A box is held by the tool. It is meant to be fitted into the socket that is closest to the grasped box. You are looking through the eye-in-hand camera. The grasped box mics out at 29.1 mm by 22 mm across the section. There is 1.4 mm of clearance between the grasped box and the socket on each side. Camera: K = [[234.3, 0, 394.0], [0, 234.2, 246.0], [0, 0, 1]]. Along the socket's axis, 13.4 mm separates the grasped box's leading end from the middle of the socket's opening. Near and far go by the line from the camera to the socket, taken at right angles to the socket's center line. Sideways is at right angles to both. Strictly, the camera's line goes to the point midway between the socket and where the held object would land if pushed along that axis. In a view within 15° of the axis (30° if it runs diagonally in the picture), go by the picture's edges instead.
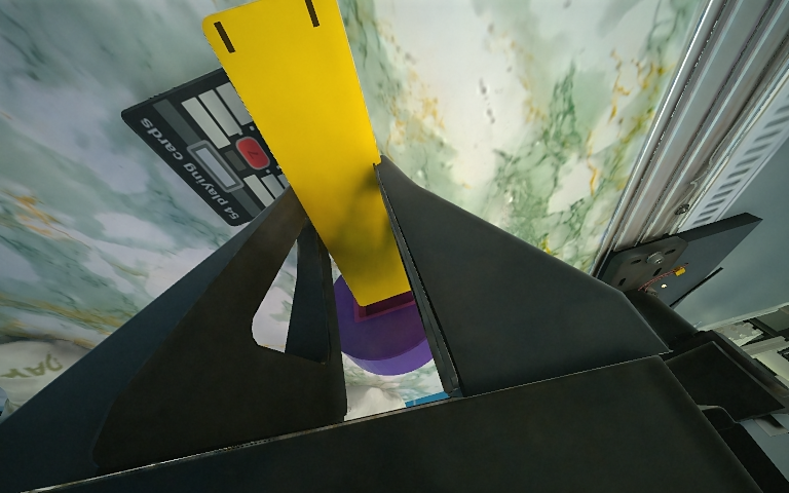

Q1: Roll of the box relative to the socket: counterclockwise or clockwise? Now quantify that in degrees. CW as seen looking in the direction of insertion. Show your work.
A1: Across its leading end, its midline runs from x=358, y=291 to x=410, y=273
Matched to the socket, that would run from x=358, y=290 to x=410, y=275
So it's rolled about 4° counterclockwise
=> counterclockwise, 4 deg
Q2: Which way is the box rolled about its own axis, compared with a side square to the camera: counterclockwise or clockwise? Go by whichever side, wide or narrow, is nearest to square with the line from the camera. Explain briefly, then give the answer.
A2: Across its leading end, its midline runs from x=358, y=291 to x=410, y=273
Square to the camera, that would run from x=358, y=293 to x=409, y=272
So it's rolled about 5° clockwise
=> clockwise
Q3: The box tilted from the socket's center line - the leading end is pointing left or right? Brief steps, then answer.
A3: Leading end at x=384, y=282
50 mm back along its center line: x=350, y=200
If it were straight, that would be at x=341, y=205
The difference has a component of 10.4 px right
At about 2.62 px/mm, that's 10.4 / 2.62 = 4.0 mm
Its rear end leans asin(4.0 / 50) = 5° that way, so its leading end points left
=> left
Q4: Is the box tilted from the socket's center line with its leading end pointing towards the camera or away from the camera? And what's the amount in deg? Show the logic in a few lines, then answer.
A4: Leading end at x=384, y=282
50 mm back along its center line: x=350, y=200
If it were straight, that would be at x=341, y=205
The difference has a component of 0.6 px away from the camera
At about 1.24 px/mm, that's 0.6 / 1.24 = 0.5 mm
Its rear end leans asin(0.5 / 50) = 1° that way, so its leading end points towards the camera
=> towards, 1 deg
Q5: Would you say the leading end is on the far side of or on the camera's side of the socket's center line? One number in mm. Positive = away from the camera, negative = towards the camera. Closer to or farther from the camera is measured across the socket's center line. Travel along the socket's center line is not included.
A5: -6.4
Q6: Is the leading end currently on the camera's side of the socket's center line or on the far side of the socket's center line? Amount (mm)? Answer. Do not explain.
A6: camera's side, 6.4 mm
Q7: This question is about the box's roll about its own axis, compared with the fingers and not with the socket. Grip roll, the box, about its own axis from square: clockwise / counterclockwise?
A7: counterclockwise
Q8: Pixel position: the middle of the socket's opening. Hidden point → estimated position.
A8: x=383, y=291
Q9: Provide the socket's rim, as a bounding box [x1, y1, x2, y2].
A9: [356, 267, 414, 318]
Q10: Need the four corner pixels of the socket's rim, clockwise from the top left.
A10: x=356, y=283, x=405, y=267, x=414, y=300, x=359, y=318
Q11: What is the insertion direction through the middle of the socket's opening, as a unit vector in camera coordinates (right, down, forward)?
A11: [0.30, 0.69, 0.66]
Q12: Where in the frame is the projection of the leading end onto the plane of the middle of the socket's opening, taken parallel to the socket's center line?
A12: x=392, y=296
